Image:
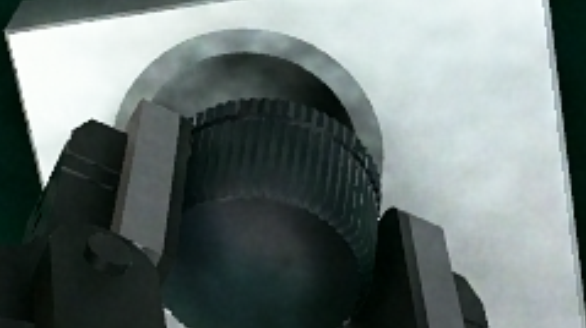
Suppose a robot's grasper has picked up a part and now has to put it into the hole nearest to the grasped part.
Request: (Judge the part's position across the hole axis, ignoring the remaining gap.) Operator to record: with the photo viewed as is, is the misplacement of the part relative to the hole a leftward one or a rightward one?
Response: Rightward
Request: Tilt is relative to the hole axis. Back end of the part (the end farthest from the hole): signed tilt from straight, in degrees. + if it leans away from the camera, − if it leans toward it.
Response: 16°
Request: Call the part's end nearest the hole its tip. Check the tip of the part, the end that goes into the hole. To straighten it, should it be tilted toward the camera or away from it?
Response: Away from it
